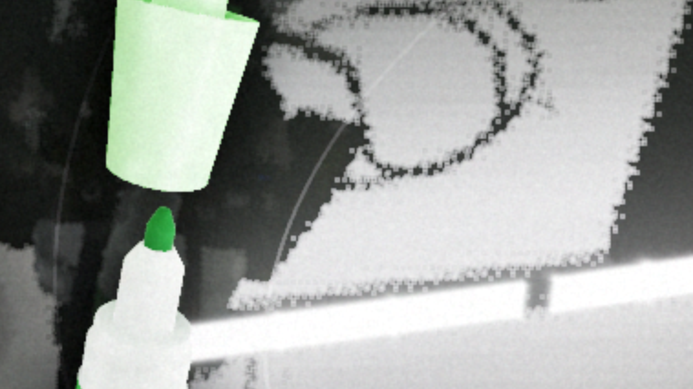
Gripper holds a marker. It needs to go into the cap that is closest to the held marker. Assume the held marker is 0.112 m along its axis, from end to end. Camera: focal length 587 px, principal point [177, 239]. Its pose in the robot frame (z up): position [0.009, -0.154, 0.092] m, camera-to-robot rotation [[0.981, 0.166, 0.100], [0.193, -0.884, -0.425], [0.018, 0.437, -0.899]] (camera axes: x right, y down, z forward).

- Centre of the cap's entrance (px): [157, 171]
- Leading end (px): [164, 207]
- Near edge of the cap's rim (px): [153, 187]
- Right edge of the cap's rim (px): [203, 180]
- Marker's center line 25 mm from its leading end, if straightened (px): [136, 347]
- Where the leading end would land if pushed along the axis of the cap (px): [169, 182]
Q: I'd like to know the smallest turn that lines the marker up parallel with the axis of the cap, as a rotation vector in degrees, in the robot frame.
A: [4, 0, -1]
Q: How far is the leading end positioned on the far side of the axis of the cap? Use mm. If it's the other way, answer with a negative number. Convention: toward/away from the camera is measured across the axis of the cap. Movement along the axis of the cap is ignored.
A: -3.8
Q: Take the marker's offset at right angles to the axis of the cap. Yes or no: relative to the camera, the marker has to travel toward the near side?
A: No
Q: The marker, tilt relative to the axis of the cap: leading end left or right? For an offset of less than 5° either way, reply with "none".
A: none
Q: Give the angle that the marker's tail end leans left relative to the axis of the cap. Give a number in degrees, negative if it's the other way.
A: -1
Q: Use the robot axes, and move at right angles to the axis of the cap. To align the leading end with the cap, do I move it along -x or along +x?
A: -x
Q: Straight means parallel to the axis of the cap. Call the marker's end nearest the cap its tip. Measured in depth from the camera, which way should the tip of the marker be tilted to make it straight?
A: Toward the camera
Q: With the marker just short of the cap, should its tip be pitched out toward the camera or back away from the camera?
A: Out toward the camera
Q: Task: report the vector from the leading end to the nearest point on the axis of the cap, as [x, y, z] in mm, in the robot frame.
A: [-1.9, 0.0, -4.0]
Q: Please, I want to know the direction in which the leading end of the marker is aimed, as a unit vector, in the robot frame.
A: [-0.01, 1.00, -0.07]
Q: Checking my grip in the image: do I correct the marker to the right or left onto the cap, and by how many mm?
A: Left, 2.1 mm
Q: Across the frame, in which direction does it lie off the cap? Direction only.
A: right
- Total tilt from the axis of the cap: 4°
